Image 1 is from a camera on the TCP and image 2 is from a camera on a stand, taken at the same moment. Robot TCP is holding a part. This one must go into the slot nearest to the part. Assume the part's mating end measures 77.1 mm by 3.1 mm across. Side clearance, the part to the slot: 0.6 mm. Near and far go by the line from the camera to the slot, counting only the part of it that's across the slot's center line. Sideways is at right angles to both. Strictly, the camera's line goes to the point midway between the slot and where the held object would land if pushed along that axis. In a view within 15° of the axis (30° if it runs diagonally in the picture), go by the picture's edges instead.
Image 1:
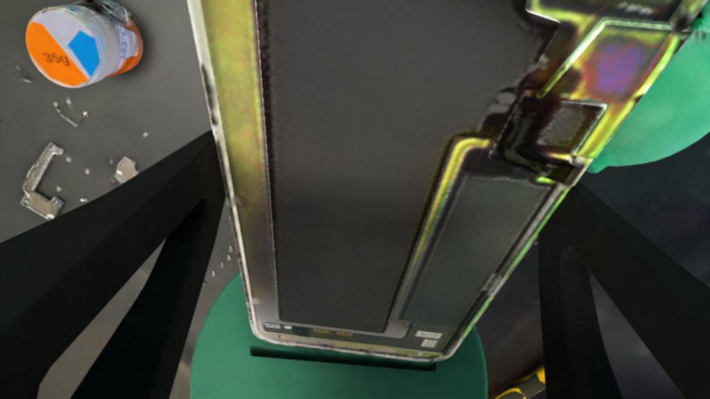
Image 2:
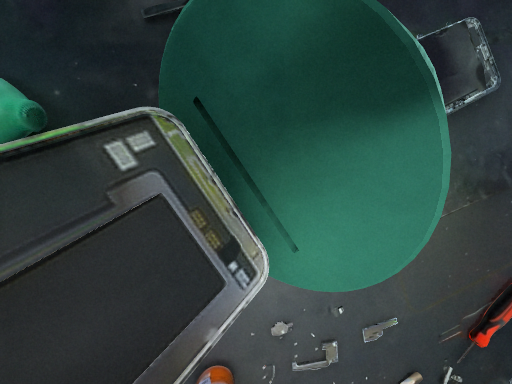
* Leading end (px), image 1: (348, 350)
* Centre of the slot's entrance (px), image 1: (344, 358)
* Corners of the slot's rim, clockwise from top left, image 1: (250, 345), (435, 361), (436, 371), (248, 355)
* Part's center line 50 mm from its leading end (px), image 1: (365, 289)
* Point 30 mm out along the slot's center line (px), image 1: (351, 338)
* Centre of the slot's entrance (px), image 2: (247, 178)
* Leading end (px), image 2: (227, 189)
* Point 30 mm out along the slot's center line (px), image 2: (189, 216)
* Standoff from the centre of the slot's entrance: 11 mm
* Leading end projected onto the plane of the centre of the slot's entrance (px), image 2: (245, 177)
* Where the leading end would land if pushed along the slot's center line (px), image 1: (345, 357)
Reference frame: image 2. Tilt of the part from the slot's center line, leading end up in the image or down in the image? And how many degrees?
0°
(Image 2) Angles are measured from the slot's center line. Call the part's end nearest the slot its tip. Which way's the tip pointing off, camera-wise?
Toward the camera.
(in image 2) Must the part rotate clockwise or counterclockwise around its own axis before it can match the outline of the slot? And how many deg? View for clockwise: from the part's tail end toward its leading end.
Counterclockwise, 2°
